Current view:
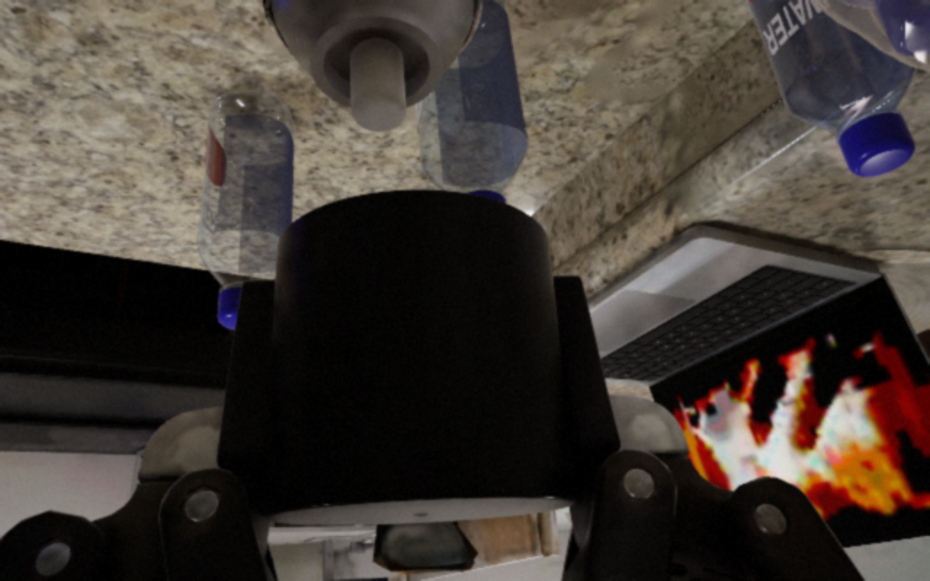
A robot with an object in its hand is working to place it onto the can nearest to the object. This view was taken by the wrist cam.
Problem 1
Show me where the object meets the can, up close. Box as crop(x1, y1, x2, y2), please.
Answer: crop(290, 40, 750, 500)
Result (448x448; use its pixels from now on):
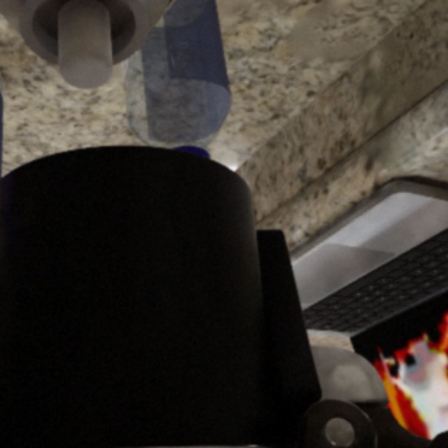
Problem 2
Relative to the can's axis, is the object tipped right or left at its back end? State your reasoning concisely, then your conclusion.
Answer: Leading end at (121, 210)
30 mm back along its center line: (125, 361)
If it were straight, that would be at (131, 358)
The difference has a component of 5.2 px left
At about 5.59 px/mm, that's 5.2 / 5.59 = 0.9 mm
Its back end leans asin(0.9 / 30) = 2° that way, so its leading end points right
Answer: left
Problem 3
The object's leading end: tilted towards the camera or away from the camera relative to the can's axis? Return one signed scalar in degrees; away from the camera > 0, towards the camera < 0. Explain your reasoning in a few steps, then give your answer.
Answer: Leading end at (121, 210)
30 mm back along its center line: (125, 361)
If it were straight, that would be at (131, 358)
The difference has a component of 3.1 px away from the camera
At about 1.57 px/mm, that's 3.1 / 1.57 = 2.0 mm
Its back end leans asin(2.0 / 30) = 4° that way, so its leading end points towards the camera
Answer: -4
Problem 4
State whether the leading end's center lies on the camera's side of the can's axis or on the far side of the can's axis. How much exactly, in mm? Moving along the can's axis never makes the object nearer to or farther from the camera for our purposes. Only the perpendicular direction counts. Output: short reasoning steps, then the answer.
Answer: Leading end at (121, 210), can at (86, 74)
Gap along the axis ≈ 36.6 mm
Pushed straight on, it lands at (112, 64)
Its miss has a component of 9.4 px towards the camera
Scale that way ≈ 3.0 px/mm
Offset = 9.4 / 3.0 = 3.1 mm
Answer: camera's side, 3.1 mm
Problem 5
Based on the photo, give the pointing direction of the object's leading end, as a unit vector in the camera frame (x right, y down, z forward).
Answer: [-0.05, -0.93, 0.37]
